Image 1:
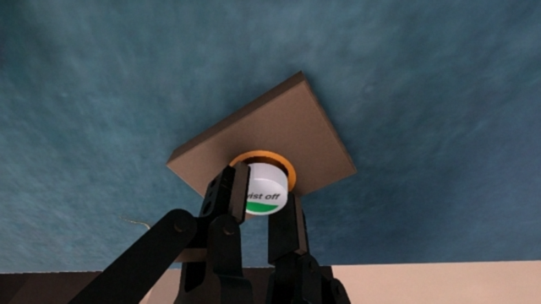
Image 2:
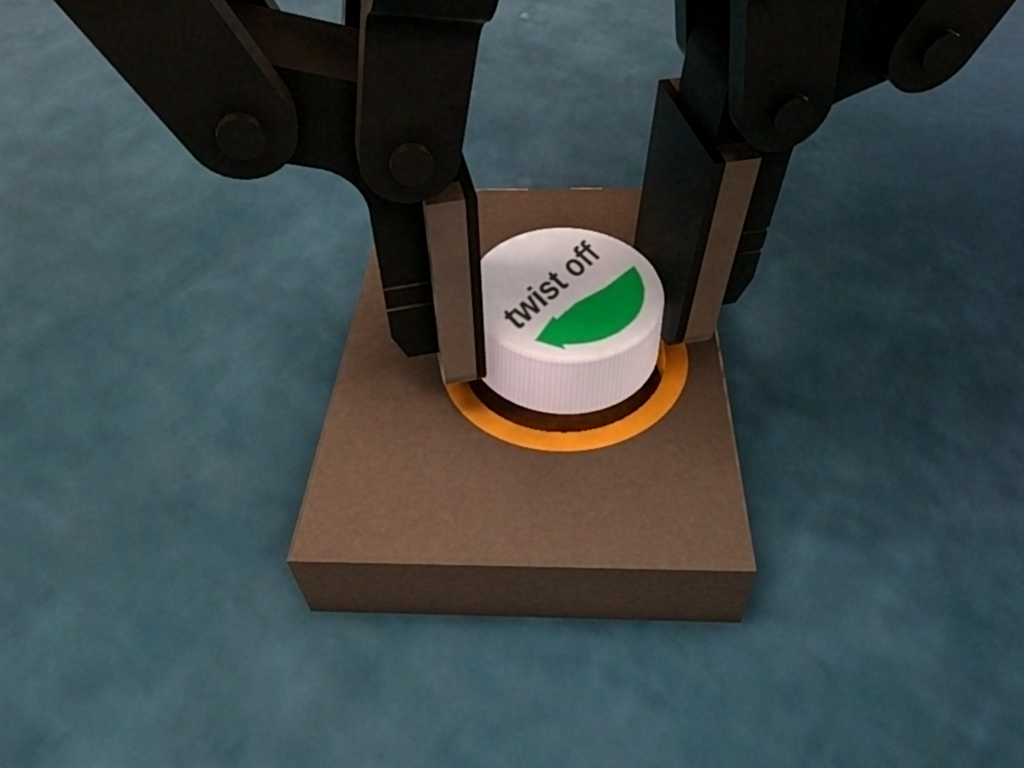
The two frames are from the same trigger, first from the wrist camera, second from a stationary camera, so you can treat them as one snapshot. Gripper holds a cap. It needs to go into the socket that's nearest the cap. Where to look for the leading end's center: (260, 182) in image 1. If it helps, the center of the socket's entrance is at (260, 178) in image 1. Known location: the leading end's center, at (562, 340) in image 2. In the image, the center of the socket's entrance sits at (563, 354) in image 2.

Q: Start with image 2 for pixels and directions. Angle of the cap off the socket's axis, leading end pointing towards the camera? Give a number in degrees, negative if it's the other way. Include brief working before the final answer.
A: Leading end at (562, 340)
10 mm back along its center line: (565, 298)
If it were straight, that would be at (562, 296)
The difference has a component of 1.4 px towards the camera
At about 4.02 px/mm, that's 1.4 / 4.02 = 0.3 mm
Its tail end leans asin(0.3 / 10) = 2° that way, so its leading end points away from the camera
=> -2

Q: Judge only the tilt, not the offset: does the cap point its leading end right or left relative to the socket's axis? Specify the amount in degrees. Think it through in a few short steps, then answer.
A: Leading end at (562, 340)
10 mm back along its center line: (565, 298)
If it were straight, that would be at (562, 296)
The difference has a component of 3.4 px right
At about 6.08 px/mm, that's 3.4 / 6.08 = 0.6 mm
Its tail end leans asin(0.6 / 10) = 3° that way, so its leading end points left
=> left, 3 degrees

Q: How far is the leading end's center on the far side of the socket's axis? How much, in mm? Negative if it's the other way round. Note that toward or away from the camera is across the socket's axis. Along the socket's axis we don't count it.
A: 0.0
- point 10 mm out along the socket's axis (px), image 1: (260, 190)
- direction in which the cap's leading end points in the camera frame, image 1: [0.01, -0.64, 0.77]
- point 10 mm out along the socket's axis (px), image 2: (563, 312)
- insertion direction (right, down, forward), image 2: [0.05, 0.68, 0.73]
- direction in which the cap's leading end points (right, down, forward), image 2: [0.00, 0.65, 0.76]
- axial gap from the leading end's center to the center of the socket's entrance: 3.5 mm
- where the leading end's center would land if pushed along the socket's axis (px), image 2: (562, 354)
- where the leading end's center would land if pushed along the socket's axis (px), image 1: (260, 178)

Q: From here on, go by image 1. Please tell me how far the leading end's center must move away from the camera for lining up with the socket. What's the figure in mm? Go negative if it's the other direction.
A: 0.1
